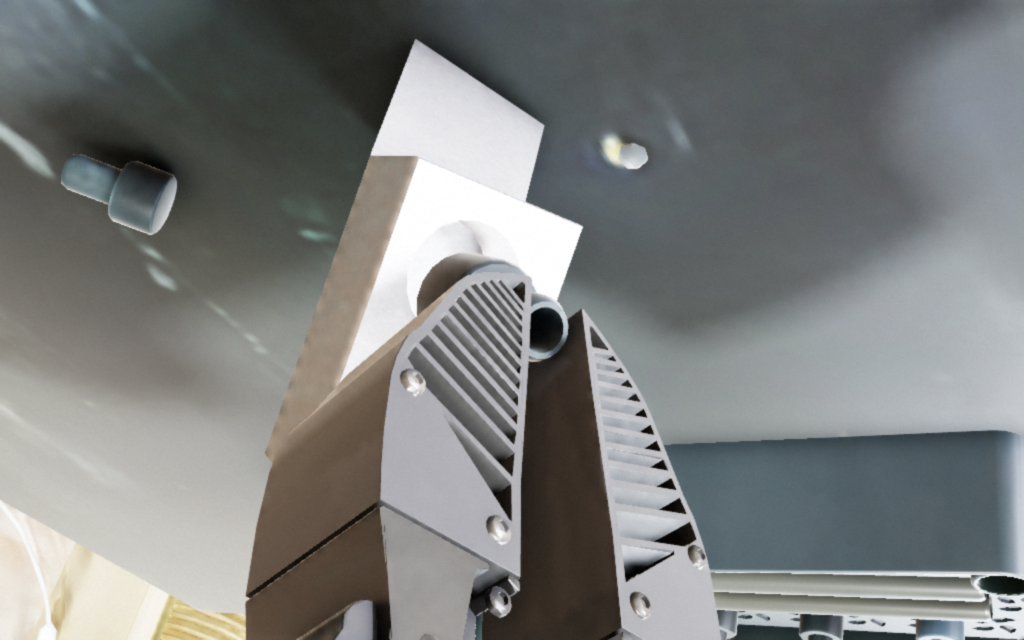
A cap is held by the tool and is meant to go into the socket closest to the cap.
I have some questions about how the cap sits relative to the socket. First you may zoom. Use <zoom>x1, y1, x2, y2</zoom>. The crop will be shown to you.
<zoom>280, 110, 620, 450</zoom>
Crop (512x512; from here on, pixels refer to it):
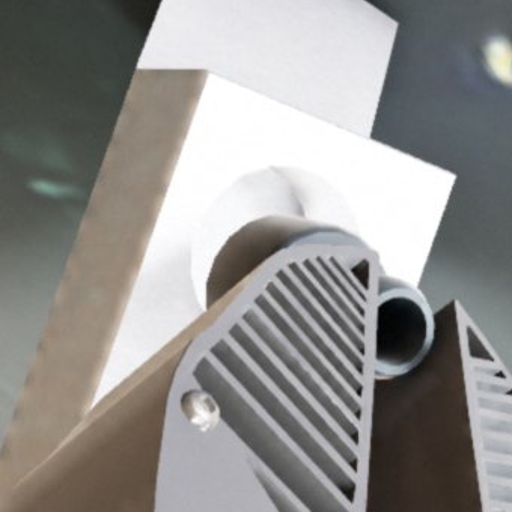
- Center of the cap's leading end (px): (273, 290)
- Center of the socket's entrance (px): (279, 259)
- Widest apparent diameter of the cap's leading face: 156 px
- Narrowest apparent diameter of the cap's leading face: 136 px
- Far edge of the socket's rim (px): (358, 285)
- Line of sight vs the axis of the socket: 24°
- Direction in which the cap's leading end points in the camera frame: [-0.49, -0.16, 0.85]
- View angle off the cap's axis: 28°
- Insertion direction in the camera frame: [-0.43, -0.15, 0.89]
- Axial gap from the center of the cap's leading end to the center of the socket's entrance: 8.8 mm
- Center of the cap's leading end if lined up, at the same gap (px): (305, 267)
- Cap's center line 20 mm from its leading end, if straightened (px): (338, 313)
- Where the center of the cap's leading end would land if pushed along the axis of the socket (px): (248, 282)

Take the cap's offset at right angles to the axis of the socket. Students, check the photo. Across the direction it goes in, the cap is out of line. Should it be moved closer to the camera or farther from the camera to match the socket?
Farther

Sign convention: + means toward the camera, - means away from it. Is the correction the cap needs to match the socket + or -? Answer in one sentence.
The correction is -.

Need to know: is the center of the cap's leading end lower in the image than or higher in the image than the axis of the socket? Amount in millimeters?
4.3 mm lower

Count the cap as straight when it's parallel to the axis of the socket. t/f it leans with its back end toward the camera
false

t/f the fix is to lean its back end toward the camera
true
